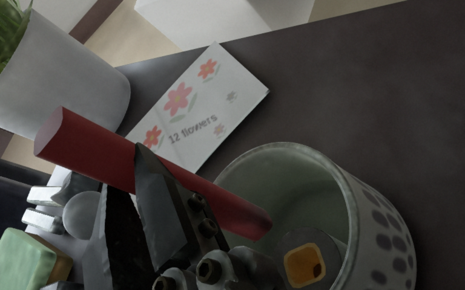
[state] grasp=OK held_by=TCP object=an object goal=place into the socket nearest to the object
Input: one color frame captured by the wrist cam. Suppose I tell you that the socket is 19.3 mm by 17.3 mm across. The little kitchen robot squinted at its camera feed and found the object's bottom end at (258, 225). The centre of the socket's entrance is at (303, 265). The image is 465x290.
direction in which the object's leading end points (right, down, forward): [0.62, 0.41, 0.67]
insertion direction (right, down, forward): [0.60, 0.41, 0.69]
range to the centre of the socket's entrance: 21.1 cm
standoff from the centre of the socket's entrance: 24.6 mm
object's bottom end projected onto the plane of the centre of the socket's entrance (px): (280, 235)
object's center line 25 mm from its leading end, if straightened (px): (232, 212)
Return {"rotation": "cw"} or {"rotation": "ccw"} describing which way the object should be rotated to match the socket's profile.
{"rotation": "cw"}
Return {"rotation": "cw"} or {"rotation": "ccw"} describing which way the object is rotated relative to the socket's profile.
{"rotation": "ccw"}
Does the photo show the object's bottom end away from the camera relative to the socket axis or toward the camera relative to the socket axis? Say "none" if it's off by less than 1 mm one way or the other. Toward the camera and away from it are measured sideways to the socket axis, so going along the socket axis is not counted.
away
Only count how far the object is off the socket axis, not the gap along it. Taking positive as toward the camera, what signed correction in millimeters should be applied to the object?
+20.8 mm
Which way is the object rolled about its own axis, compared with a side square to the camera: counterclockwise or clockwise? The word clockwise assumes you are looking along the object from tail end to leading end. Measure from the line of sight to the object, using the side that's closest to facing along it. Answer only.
clockwise
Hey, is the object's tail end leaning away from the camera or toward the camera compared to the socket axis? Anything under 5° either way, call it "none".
none
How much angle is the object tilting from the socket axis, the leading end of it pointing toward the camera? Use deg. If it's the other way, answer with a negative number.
2
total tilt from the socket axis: 2°
